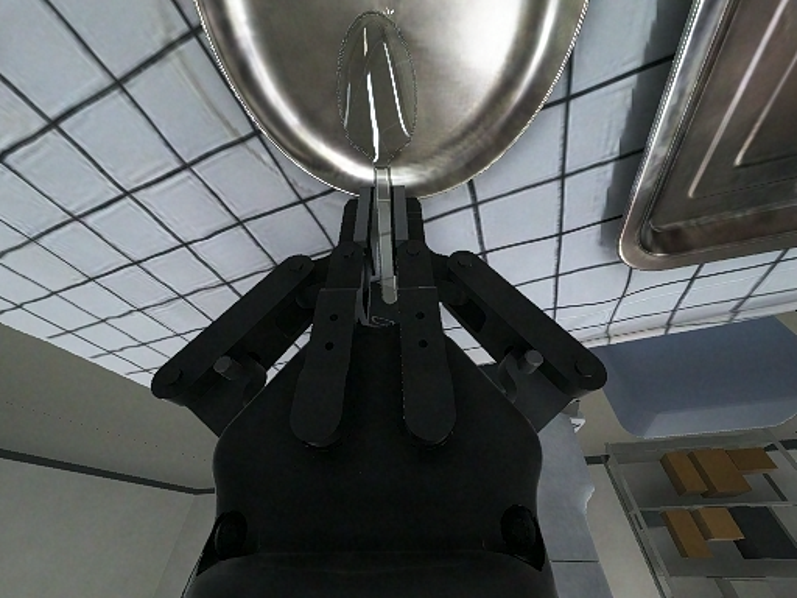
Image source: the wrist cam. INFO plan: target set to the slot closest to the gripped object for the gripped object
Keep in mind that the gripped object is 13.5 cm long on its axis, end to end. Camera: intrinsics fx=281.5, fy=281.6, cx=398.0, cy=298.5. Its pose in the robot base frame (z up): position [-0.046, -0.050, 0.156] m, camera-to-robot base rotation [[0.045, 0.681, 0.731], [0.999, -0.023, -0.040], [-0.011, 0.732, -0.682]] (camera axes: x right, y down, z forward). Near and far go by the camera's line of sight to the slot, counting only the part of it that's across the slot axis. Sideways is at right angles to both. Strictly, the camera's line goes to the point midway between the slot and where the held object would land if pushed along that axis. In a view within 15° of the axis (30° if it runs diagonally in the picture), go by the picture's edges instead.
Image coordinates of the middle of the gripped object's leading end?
[390, 304]

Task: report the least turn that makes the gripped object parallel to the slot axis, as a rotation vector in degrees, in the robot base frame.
[2, 5, -23]

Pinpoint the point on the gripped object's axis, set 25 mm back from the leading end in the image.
[388, 273]

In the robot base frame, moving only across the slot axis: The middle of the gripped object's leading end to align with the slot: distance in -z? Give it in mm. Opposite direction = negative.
-4

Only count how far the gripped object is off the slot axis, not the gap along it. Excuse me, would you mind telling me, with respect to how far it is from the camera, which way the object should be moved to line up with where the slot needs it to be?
Nearer the camera

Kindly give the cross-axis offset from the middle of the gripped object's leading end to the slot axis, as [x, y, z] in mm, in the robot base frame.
[0.1, 0.2, 3.9]

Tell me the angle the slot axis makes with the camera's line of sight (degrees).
41

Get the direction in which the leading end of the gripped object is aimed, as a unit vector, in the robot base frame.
[1.00, -0.01, 0.09]

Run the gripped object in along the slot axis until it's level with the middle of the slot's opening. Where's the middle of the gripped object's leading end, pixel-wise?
[383, 317]

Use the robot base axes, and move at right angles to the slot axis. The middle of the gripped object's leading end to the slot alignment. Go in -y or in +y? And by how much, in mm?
0 mm

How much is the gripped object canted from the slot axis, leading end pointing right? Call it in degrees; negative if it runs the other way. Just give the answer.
+23

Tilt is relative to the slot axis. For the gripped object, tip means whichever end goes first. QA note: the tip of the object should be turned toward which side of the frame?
Left

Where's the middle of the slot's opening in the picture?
[383, 321]
